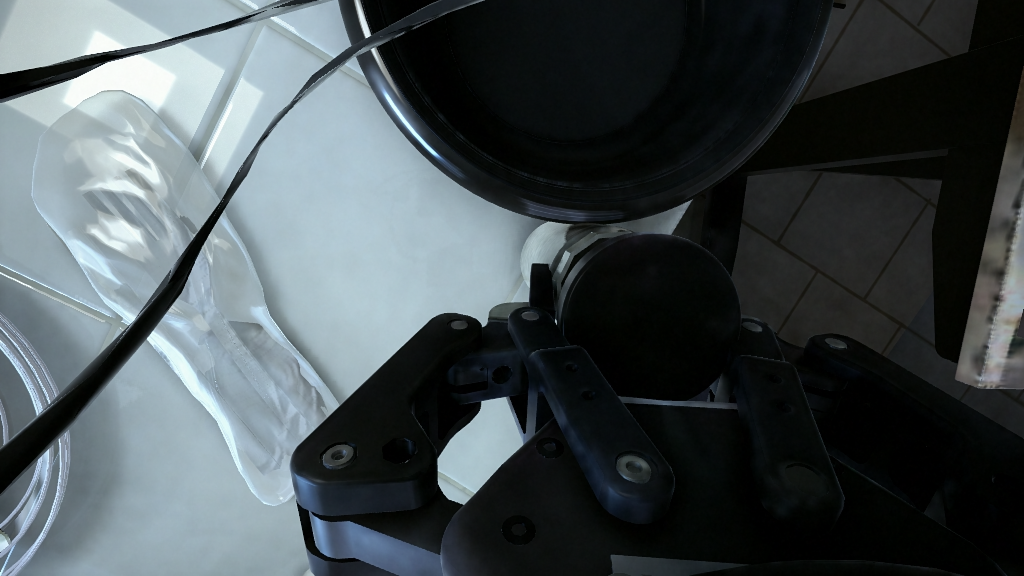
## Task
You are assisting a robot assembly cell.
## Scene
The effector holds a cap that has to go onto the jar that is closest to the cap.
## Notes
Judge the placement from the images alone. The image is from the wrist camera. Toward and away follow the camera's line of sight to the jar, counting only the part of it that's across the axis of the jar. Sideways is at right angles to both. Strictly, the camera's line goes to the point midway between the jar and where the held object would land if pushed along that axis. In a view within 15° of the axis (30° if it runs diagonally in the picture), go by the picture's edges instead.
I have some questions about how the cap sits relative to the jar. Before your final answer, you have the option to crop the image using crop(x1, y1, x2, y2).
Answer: crop(460, 150, 760, 450)
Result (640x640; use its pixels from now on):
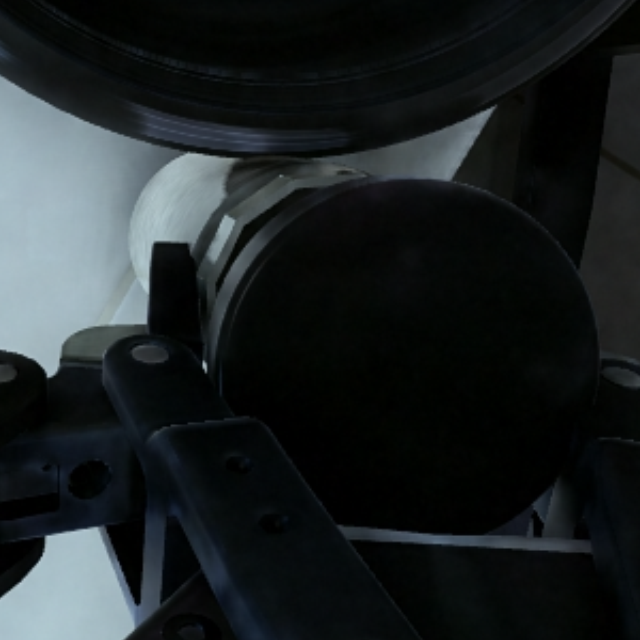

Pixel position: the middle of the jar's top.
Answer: (333, 302)

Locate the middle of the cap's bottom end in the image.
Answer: (383, 353)

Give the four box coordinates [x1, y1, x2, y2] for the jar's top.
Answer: [206, 174, 456, 426]

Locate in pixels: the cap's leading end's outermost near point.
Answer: (233, 260)

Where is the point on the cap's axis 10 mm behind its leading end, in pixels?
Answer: (406, 372)

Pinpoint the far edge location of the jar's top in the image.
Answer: (435, 366)

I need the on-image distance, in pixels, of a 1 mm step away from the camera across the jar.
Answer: 6.4

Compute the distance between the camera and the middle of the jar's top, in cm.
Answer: 15.5 cm

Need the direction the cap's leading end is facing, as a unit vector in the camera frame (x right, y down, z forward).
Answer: [0.00, -0.16, 0.99]

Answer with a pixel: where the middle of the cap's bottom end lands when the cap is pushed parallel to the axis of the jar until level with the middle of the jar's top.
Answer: (323, 315)

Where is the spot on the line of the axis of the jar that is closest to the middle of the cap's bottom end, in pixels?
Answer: (394, 338)

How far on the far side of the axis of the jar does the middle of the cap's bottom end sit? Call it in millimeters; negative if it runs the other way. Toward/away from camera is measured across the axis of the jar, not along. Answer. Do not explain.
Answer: -0.1

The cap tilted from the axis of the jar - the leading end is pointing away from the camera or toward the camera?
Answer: away

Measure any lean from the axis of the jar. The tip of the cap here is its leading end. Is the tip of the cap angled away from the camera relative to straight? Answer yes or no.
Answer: yes
